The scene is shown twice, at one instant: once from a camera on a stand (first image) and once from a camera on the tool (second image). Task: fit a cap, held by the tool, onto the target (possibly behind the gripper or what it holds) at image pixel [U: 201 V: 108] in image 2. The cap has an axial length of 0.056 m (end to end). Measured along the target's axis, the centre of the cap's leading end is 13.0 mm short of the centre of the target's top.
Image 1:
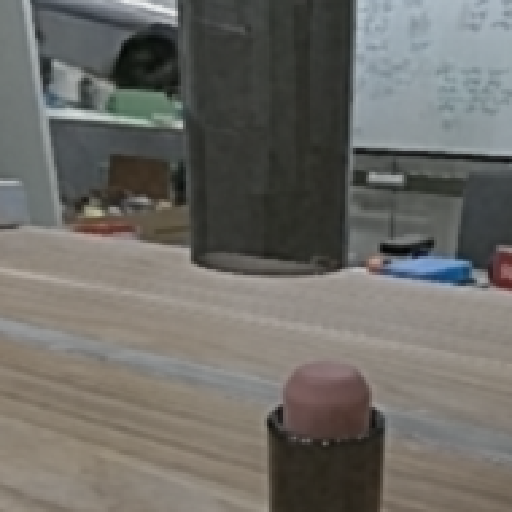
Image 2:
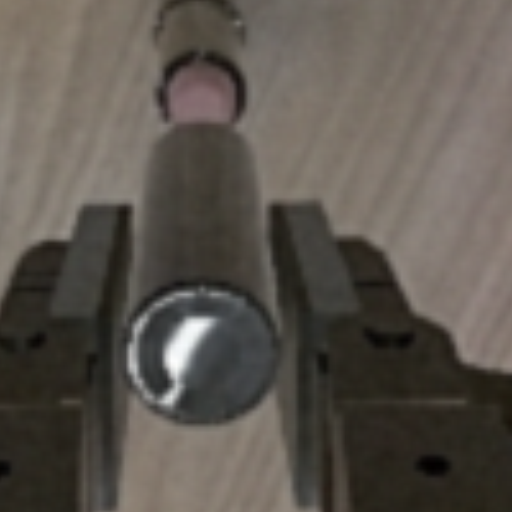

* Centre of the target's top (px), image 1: (327, 369)
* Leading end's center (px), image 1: (270, 262)
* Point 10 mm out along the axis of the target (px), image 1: (328, 290)
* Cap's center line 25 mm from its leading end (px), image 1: (268, 13)
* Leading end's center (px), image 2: (202, 176)
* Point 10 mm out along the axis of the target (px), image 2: (202, 127)
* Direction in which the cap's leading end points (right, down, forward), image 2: [0.02, -0.24, 0.97]
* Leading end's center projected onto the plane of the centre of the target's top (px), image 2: (201, 148)
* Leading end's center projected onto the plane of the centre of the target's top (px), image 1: (273, 365)
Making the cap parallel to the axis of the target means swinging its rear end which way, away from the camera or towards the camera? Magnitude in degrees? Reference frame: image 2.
Away, 1°
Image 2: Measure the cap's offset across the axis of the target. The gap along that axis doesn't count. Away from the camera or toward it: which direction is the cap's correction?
Toward the camera.
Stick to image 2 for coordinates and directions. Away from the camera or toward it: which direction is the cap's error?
Away from the camera.
